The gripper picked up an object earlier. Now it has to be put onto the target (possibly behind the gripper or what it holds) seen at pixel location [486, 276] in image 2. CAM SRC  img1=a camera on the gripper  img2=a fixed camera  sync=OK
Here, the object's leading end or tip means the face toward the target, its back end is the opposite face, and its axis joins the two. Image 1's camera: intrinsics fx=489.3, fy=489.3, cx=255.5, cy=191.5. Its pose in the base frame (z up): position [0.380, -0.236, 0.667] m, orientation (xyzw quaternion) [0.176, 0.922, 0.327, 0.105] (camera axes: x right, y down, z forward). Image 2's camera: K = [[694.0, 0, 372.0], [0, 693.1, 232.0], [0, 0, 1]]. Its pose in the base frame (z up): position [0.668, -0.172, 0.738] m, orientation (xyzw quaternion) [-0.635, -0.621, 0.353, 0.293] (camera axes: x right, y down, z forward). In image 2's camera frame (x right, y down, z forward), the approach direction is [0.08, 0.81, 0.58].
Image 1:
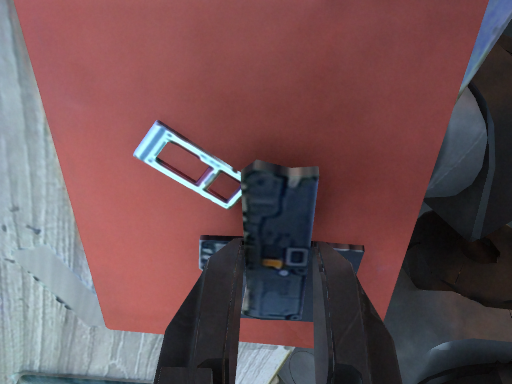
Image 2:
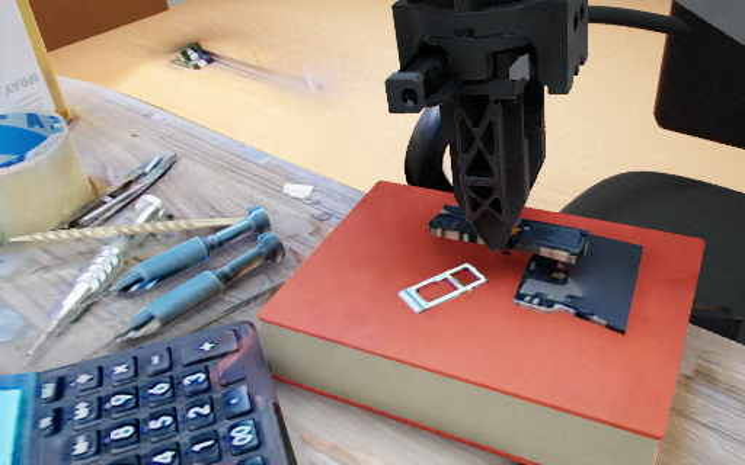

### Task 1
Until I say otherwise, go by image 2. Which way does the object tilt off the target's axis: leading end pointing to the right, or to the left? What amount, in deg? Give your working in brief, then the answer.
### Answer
Leading end at [506, 235]
10 mm back along its center line: [507, 216]
If it were straight, that would be at [507, 216]
The difference has a component of 0.2 px to the right
At about 2.43 px/mm, that's 0.2 / 2.43 = 0.1 mm
Its back end leans asin(0.1 / 10) = 1° that way, so its leading end points to the left
Answer: left, 1°

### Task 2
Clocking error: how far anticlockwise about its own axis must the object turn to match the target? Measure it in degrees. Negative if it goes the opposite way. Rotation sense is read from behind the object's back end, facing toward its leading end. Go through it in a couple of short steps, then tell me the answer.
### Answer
Across its leading end, its midline runs from [433, 221] to [586, 251]
Matched to the target, that would run from [433, 220] to [586, 252]
So it's rolled about 1° anticlockwise
Answer: -1

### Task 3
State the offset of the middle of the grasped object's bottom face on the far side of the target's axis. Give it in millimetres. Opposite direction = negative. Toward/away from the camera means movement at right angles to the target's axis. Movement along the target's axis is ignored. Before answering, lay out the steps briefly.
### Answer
Image 2: leading end at [506, 235], target at [486, 276]
Image 1: leading end at [275, 247], target at [240, 203]
Let g be the gap along the axis, d the offset away from image 2's camera, and s the offset to the right in image 2
s ≈ 8.0 mm
In image 2 it looks 17.5 mm out along the axis: 0.77 g + 0.63 d - 0.01 s = 17.5
In image 1 it looks 12.8 mm across the axis (right is positive): 0.92 d + 0.4 s = 12.8
Solving: g = 14.3 mm, d = 10.4 mm
Answer: +10.4
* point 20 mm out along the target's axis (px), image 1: [233, 248]
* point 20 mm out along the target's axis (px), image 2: [487, 238]
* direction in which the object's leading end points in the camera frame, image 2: [0.07, 0.82, 0.56]
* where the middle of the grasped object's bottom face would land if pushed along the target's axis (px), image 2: [505, 261]
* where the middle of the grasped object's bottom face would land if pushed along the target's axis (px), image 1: [277, 216]

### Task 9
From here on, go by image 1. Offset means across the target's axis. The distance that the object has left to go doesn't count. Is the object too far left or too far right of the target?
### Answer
right

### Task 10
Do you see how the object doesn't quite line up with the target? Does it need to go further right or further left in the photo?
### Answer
It needs to go further left.
